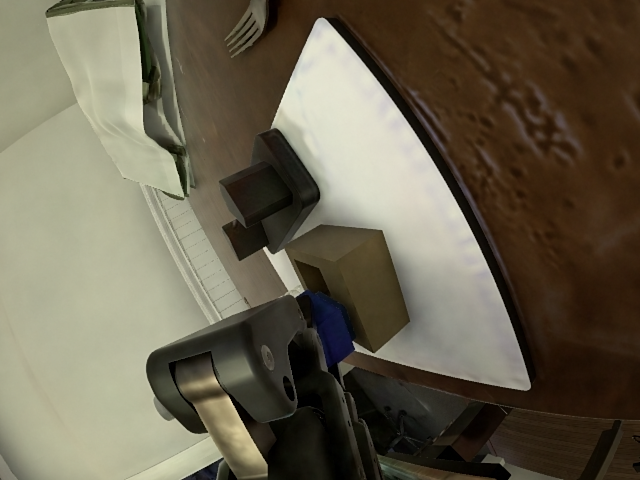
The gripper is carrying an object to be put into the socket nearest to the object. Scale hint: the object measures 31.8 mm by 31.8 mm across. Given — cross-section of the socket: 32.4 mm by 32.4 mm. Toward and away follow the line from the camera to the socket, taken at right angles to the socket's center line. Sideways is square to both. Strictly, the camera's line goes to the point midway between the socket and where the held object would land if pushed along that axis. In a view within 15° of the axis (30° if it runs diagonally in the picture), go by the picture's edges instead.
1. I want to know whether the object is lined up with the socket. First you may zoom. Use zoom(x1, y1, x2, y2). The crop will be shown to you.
zoom(220, 230, 420, 430)
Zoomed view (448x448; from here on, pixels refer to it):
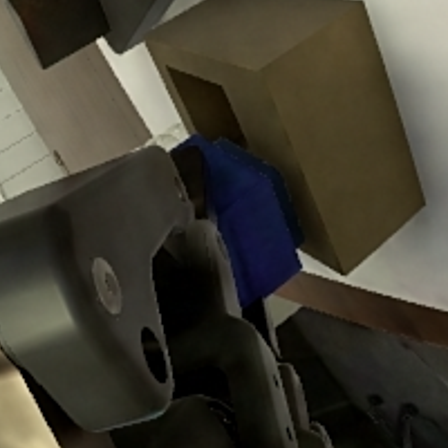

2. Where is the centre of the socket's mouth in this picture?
(214,125)

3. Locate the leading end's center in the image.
(263,189)

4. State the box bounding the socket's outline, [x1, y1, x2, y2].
[165, 65, 268, 190]

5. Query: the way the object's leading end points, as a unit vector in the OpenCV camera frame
[0.78, -0.48, 0.41]

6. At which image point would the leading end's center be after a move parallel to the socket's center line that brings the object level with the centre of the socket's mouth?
(267,186)

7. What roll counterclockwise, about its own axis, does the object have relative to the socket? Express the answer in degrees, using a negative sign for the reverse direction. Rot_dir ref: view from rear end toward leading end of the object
-7

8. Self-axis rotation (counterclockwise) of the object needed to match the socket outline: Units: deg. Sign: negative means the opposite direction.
7

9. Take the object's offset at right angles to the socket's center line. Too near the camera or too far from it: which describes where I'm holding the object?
Too near the camera.

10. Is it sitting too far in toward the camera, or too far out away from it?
Too far in toward the camera

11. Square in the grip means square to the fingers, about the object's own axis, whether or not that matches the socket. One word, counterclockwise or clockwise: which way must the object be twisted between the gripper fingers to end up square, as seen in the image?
counterclockwise

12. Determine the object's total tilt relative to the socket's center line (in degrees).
1°
